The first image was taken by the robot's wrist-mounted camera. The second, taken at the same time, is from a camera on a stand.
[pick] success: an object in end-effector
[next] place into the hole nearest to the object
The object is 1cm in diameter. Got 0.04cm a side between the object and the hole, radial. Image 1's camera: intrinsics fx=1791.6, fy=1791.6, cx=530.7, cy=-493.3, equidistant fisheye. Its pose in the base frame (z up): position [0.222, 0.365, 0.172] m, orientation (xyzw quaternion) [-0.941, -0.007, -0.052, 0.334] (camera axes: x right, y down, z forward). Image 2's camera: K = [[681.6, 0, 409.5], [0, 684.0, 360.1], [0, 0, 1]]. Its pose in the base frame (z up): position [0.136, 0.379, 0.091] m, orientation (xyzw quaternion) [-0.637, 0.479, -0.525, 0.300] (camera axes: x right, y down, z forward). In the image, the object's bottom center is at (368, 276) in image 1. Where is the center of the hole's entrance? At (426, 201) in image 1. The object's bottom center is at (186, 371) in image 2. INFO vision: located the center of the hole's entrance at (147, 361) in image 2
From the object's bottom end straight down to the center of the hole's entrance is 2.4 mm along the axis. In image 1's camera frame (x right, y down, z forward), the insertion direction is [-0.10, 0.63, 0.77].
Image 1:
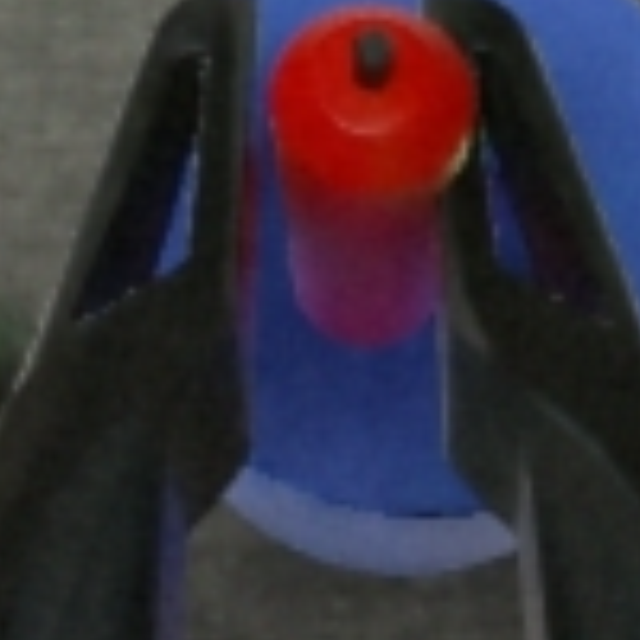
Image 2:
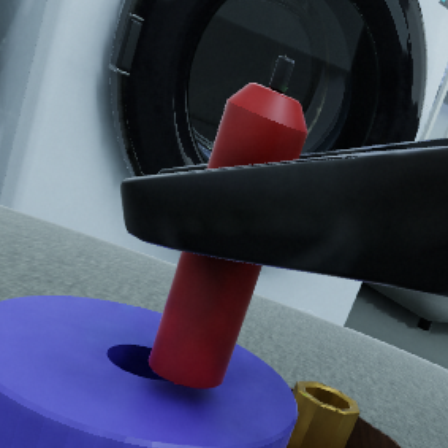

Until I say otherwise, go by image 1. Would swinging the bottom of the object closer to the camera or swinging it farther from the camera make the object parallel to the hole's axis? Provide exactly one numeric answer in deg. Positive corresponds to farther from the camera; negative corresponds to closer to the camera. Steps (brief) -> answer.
If it were straight, the object would be seen about 14° from end-on
It's seen about 15° from end-on
Its tail end leans 15 - 14 = 1° farther from the camera, so its bottom points closer to the camera
Answer: +1

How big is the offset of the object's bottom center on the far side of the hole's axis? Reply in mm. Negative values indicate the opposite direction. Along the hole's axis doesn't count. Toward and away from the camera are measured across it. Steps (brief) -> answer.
Image 1: bottom at (368, 276), hole at (426, 201)
Image 2: bottom at (186, 371), hole at (147, 361)
Let g be the gap along the axis, d the offset away from image 1's camera, and s the offset to the right in image 1
s ≈ -3.2 mm
In image 1 it looks -5.7 mm out along the axis: 0.29 g + 0.96 d + 0.04 s = -5.7
In image 2 it looks 0.1 mm out along the axis: 0.92 g + 0.14 d + 0.36 s = 0.1
Solving: g = 2.4 mm, d = -6.5 mm
Answer: -6.5

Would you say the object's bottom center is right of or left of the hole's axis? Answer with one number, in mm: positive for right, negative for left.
-3.2
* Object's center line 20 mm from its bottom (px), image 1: (369, 188)
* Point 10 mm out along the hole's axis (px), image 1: (434, 157)
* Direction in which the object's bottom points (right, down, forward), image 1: [-0.09, 0.63, 0.77]
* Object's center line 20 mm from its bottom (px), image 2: (230, 233)
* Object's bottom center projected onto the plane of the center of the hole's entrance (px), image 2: (181, 387)
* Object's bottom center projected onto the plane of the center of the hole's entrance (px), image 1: (367, 284)
